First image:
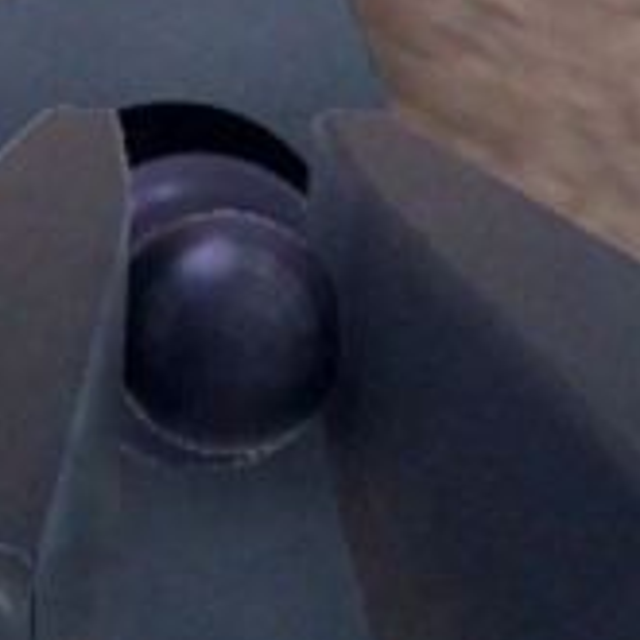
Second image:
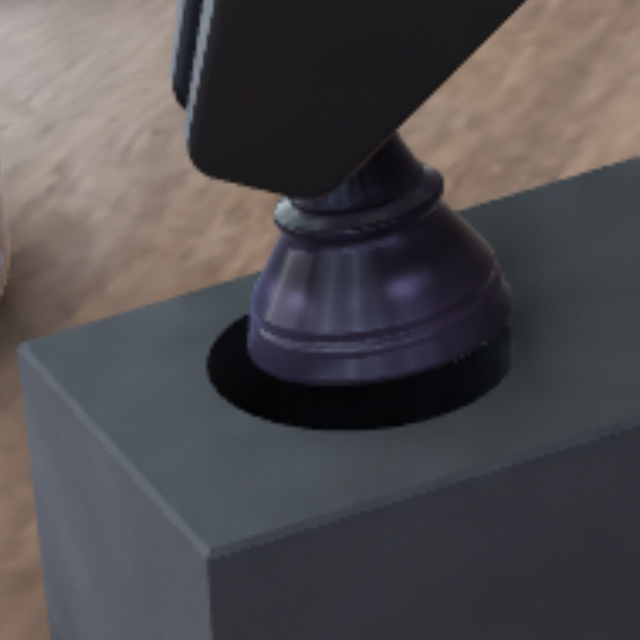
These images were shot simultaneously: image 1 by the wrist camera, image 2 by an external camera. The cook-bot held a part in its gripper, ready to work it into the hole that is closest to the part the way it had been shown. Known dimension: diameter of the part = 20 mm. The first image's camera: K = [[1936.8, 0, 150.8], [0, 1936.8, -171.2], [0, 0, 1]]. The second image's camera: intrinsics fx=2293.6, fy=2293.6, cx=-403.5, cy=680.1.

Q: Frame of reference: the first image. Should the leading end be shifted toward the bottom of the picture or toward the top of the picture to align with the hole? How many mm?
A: Up, 1.8 mm

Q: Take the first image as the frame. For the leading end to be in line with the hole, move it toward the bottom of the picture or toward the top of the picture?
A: Up

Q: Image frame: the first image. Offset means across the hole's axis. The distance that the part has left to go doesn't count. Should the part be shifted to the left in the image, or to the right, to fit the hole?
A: It should be shifted to the left.

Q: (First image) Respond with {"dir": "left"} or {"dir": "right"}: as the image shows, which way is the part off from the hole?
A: {"dir": "right"}

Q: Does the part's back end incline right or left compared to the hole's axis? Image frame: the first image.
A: Right

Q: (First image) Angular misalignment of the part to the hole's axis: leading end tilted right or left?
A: Left

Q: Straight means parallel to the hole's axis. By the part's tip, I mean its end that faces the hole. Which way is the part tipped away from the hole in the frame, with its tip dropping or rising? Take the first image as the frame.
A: dropping

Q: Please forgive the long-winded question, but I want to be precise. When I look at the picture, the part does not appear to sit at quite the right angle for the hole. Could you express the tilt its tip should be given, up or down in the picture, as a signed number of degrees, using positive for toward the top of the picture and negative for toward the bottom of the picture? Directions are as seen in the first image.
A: +7°
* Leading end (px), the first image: (198, 309)
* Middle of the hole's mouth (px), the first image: (173, 278)
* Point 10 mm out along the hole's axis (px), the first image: (168, 303)
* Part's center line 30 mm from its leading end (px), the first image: (232, 336)
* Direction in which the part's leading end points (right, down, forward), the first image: [-0.03, 0.20, 0.98]
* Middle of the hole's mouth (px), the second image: (358, 353)
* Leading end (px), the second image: (378, 325)
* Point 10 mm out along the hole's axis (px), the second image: (356, 239)
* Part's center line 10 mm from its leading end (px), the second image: (359, 209)
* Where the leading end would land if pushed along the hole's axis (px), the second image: (378, 340)
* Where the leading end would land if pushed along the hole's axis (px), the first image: (198, 306)
